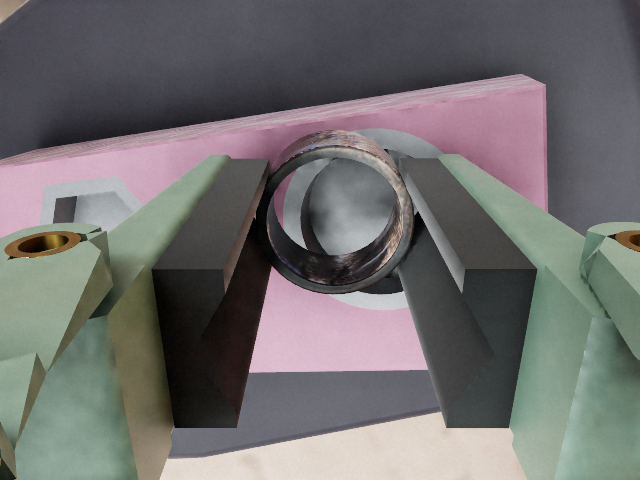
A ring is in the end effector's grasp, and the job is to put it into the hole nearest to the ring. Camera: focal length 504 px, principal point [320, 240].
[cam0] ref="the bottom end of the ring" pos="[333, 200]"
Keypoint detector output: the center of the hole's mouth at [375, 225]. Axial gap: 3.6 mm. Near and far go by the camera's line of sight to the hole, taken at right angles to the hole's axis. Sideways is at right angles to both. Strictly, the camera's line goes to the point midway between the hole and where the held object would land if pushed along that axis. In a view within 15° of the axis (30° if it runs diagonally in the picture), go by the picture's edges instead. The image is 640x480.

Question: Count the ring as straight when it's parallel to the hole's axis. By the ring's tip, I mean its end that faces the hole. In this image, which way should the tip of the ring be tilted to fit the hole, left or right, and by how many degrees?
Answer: Right, 11 degrees
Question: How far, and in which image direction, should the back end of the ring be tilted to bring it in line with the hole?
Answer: 11° to the left
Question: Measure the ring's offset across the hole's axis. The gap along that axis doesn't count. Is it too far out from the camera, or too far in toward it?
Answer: Too far in toward the camera, 3 mm.
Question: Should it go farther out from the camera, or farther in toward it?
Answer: Farther out from the camera, 3 mm.
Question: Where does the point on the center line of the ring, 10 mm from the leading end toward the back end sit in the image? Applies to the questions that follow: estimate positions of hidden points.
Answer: [334, 216]
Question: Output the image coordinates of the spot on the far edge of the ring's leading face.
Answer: [308, 260]
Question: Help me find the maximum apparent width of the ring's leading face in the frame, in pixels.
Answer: 141 px
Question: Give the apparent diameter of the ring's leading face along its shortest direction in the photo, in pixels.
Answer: 134 px
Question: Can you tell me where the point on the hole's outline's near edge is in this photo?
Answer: [409, 155]
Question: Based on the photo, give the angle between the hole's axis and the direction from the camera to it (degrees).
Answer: 21°
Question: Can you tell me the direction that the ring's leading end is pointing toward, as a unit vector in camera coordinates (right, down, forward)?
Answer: [0.01, -0.38, 0.92]
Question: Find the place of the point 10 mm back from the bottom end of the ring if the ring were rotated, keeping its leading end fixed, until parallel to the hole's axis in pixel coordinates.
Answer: [324, 216]
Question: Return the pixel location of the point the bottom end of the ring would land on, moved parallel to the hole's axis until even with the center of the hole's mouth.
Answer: [336, 195]
